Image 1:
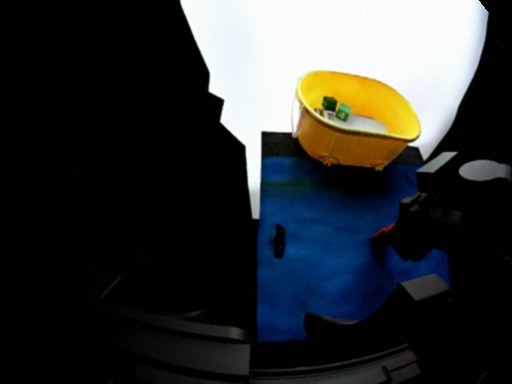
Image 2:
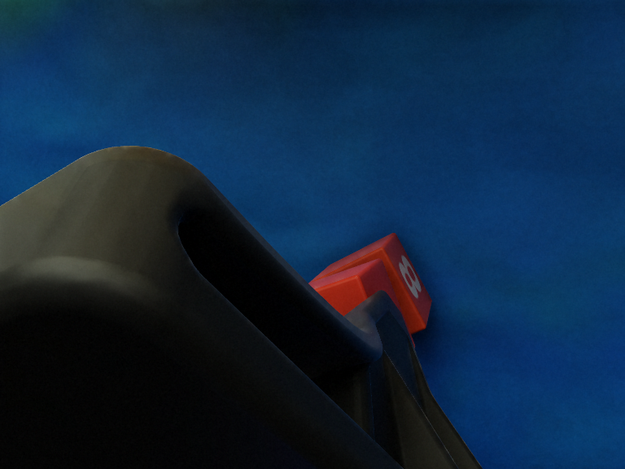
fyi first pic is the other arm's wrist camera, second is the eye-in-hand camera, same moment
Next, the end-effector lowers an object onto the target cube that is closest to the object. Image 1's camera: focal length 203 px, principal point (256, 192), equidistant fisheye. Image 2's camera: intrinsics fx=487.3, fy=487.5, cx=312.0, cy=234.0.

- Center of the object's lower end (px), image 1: (385, 237)
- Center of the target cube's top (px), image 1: (384, 237)
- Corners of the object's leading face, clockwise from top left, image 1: (376, 234), (386, 228), (393, 240), (383, 247)
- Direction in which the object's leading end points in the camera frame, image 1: [0.05, 0.49, 0.87]
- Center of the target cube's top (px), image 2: (364, 306)
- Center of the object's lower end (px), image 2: (355, 315)
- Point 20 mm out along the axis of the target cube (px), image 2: (350, 327)
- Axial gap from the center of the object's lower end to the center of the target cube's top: 4.6 mm
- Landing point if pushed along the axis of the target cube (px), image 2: (358, 311)
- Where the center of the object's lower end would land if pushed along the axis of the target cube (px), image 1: (384, 238)
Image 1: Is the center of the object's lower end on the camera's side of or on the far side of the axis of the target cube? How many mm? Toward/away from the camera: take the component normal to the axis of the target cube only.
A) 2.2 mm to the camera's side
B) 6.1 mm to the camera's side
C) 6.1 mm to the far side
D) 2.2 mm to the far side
A
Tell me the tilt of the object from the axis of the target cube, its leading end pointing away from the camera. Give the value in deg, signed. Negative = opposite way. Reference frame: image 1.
2
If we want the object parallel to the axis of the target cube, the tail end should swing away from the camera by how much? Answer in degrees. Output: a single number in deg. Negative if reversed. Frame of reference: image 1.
2
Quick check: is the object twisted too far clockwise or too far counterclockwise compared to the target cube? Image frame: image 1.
clockwise
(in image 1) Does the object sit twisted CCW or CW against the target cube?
It sits twisted 6° CW.
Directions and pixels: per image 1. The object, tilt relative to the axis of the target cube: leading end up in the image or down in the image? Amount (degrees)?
4° down
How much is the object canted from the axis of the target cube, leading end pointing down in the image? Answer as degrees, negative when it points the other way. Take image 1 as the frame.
4
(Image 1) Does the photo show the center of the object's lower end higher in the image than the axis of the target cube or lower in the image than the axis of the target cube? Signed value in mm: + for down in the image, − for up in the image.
1.2
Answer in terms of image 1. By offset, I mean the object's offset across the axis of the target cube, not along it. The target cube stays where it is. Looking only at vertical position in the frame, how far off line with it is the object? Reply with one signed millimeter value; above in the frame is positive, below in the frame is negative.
-1.2 mm
